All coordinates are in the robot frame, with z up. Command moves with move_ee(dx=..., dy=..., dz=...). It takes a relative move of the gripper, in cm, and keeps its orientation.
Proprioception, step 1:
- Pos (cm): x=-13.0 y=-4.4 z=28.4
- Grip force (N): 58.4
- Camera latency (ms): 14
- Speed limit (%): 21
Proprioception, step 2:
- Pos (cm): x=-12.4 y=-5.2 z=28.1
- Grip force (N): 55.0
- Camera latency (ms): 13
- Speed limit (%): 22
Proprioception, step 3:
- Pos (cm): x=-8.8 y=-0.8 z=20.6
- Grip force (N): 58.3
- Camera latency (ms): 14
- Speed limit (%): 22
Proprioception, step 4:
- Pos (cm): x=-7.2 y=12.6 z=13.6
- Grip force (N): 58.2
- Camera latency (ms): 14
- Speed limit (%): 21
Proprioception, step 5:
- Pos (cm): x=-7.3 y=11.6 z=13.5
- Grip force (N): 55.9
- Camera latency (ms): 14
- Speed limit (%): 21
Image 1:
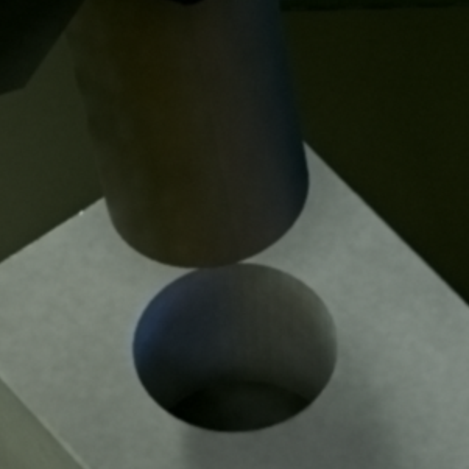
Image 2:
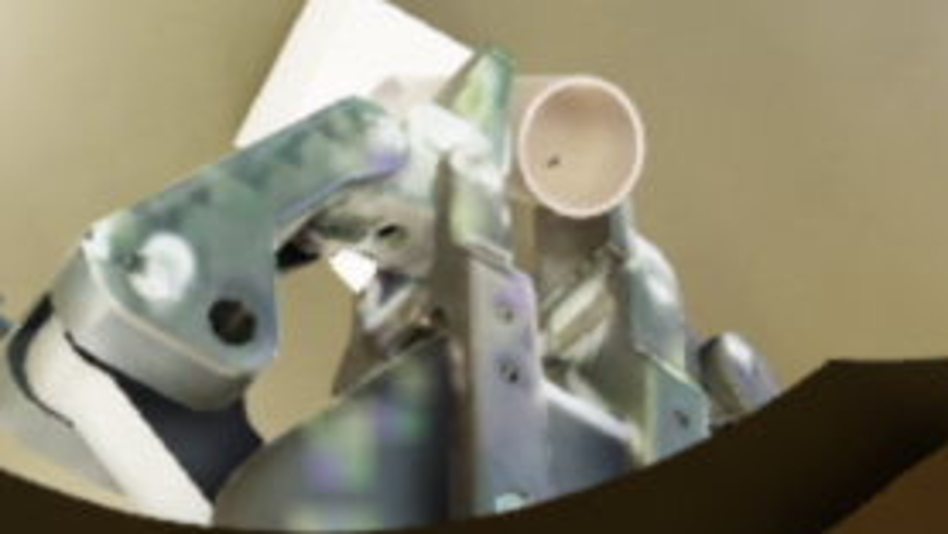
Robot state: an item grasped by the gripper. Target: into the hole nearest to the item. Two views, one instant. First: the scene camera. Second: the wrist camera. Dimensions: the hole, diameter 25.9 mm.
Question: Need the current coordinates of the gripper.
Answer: x=-7.3 y=11.6 z=13.5
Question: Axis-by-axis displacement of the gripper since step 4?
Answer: x=-0.1 y=-1.0 z=-0.1
